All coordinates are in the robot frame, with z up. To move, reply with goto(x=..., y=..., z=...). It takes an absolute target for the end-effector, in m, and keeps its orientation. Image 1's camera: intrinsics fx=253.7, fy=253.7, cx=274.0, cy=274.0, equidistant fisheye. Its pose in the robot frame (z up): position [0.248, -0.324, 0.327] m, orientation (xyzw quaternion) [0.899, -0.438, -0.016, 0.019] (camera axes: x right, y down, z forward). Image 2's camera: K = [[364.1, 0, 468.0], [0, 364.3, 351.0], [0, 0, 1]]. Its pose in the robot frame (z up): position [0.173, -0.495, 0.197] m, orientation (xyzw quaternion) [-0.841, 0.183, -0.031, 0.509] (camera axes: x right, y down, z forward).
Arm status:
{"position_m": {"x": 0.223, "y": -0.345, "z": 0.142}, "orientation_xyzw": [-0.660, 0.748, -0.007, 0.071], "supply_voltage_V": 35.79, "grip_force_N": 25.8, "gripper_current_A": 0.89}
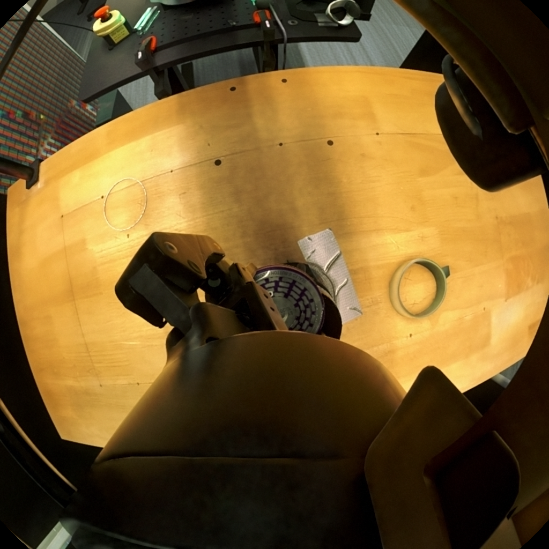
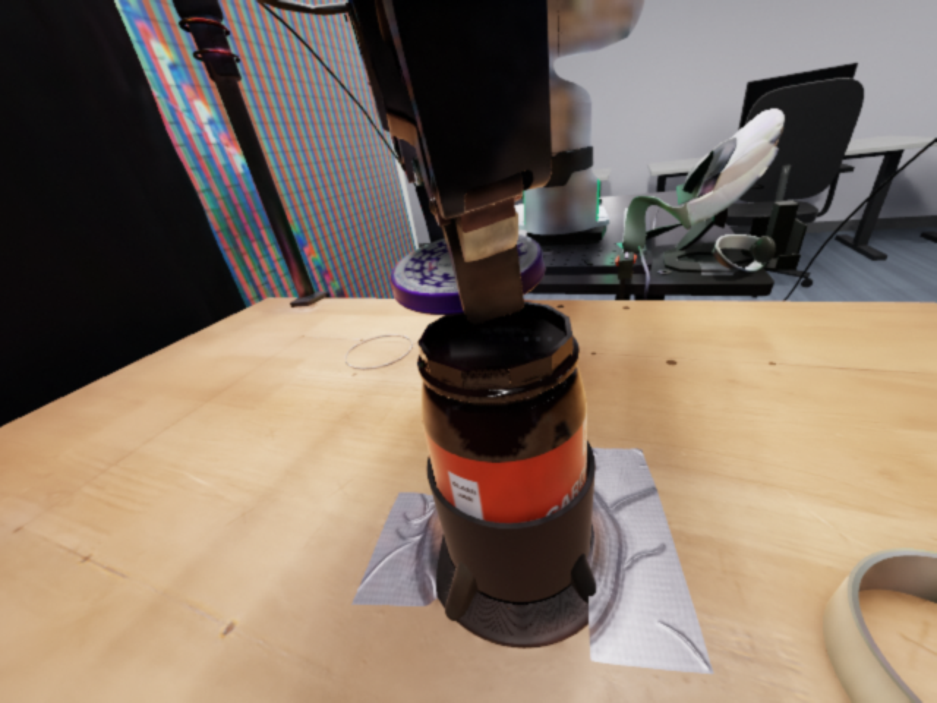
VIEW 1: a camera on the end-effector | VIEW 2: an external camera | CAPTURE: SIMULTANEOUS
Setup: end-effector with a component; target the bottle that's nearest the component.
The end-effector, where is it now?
{"x": 0.223, "y": -0.345, "z": 0.142}
